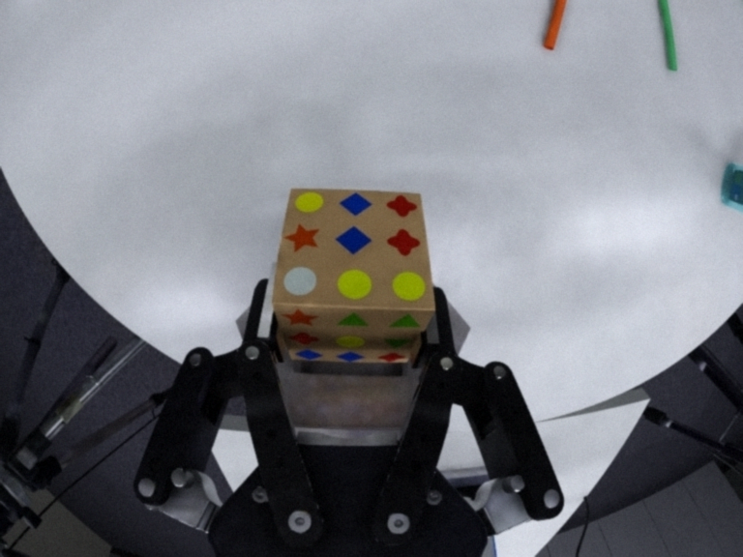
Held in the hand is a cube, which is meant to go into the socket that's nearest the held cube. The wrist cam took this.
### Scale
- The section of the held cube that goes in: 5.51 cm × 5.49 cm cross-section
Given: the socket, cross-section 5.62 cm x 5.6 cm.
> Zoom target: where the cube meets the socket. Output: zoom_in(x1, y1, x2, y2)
zoom_in(270, 180, 510, 420)
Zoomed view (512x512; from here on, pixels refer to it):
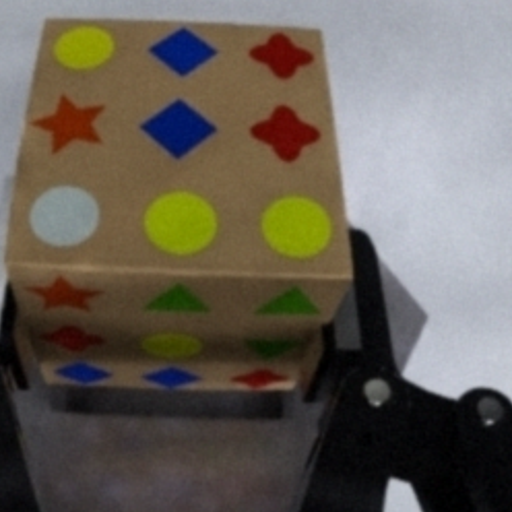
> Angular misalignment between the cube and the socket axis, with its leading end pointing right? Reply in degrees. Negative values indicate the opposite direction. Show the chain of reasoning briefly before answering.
Leading end at (174, 278)
50 mm back along its center line: (176, 146)
If it were straight, that would be at (175, 117)
The difference has a component of 1.4 px right
At about 5.72 px/mm, that's 1.4 / 5.72 = 0.2 mm
Its back end leans asin(0.2 / 50) = 0° that way
Answer: 0
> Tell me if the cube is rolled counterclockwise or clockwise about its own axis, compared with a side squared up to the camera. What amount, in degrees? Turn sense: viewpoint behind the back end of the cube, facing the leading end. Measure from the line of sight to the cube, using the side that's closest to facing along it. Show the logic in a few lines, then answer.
Across its leading end, its midline runs from (57, 275) to (291, 280)
Square to the camera, that would run from (57, 276) to (291, 279)
So it's rolled about 0°
Answer: 0°
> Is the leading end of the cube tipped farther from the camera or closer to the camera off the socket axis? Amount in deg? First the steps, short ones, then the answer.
Leading end at (174, 278)
50 mm back along its center line: (176, 146)
If it were straight, that would be at (175, 117)
The difference has a component of 26.6 px closer to the camera
At about 3.99 px/mm, that's 26.6 / 3.99 = 6.7 mm
Its back end leans asin(6.7 / 50) = 8° that way, so its leading end points farther from the camera
Answer: farther, 8°
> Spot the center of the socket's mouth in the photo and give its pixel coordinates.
(176, 311)
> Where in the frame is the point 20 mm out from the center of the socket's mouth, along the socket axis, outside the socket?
(176, 263)
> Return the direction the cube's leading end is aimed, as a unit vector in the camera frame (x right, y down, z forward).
[-0.05, 0.53, 0.85]
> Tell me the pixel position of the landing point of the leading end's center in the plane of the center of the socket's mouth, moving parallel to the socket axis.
(174, 309)
